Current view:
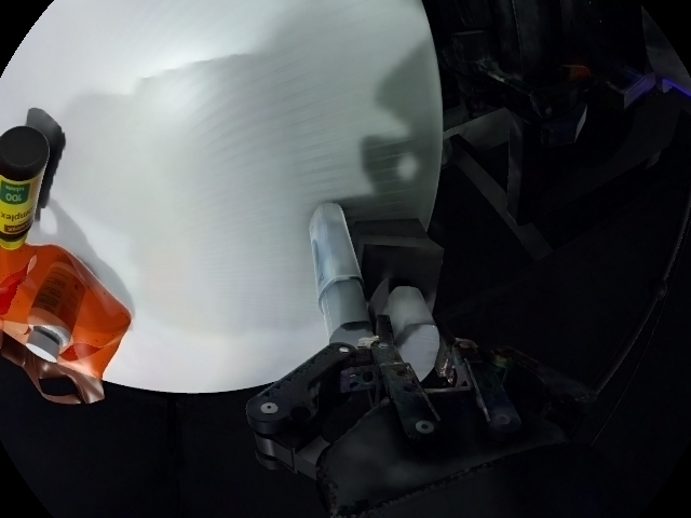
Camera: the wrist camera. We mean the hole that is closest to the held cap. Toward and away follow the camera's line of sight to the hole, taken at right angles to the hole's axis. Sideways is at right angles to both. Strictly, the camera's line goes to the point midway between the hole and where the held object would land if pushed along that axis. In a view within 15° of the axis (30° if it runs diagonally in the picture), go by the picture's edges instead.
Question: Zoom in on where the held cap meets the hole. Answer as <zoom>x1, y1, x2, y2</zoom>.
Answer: <zoom>320, 220, 460, 360</zoom>
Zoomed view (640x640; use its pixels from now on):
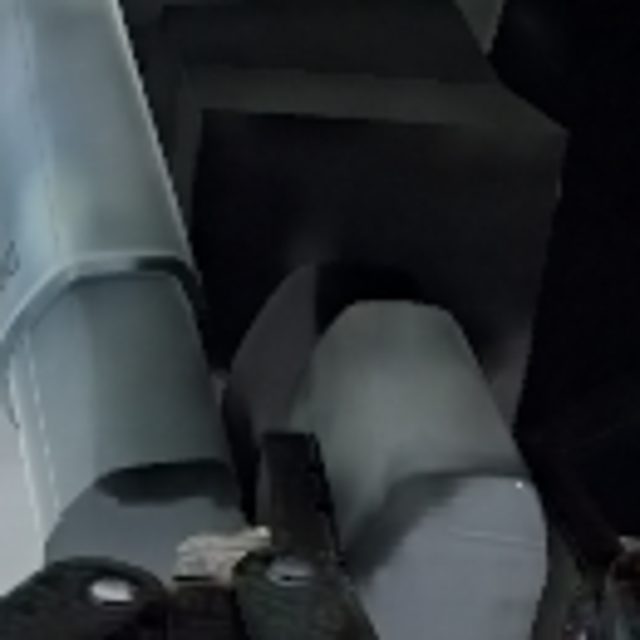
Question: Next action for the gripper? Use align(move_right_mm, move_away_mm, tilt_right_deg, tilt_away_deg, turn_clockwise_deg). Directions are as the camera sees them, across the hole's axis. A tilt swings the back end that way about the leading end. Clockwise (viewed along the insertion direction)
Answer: align(-4.7, 0.1, 4, 0, 0)
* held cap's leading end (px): (375, 439)
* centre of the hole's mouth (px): (332, 412)
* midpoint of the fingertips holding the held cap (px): (401, 502)
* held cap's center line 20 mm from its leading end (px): (397, 511)
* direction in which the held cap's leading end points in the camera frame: [0.03, -0.32, 0.95]
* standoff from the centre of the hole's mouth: 13.1 mm
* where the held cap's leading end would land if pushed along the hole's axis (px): (358, 400)
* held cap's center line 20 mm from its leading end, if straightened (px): (406, 507)
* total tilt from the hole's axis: 4 deg
